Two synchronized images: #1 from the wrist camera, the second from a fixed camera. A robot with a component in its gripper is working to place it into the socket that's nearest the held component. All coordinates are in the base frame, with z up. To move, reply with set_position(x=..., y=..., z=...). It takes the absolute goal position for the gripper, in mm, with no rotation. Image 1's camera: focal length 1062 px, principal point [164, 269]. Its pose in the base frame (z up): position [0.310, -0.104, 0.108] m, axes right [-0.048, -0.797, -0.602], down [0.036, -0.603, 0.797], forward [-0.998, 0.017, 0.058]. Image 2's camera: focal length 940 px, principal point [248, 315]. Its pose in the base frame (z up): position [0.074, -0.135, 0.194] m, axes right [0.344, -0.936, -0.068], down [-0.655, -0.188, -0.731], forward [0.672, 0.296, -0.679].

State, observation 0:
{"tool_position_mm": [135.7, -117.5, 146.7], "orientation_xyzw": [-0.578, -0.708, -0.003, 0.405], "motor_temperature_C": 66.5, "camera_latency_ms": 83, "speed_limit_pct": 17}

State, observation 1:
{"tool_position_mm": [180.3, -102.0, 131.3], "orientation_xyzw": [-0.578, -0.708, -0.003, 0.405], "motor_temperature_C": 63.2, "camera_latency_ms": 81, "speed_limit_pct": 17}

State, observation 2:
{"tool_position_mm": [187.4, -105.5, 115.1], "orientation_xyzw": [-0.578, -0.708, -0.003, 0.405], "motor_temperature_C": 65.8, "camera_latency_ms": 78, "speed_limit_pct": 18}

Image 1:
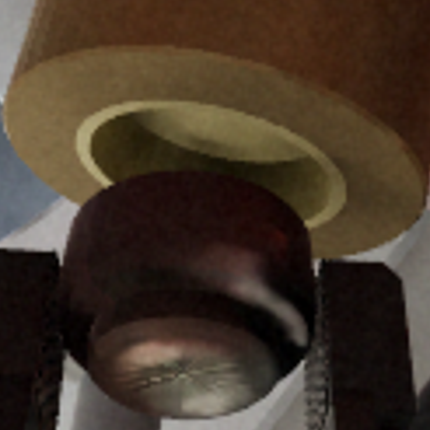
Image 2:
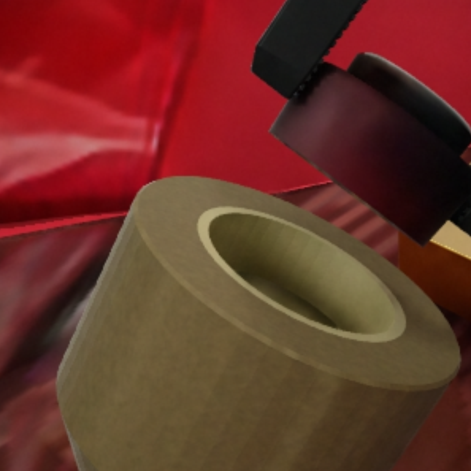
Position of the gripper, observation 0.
[135.7, -117.5, 146.7]
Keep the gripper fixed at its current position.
set_position(x=187.4, y=-105.5, z=115.1)
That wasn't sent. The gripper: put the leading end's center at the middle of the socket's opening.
set_position(x=178.2, y=-101.7, z=106.2)
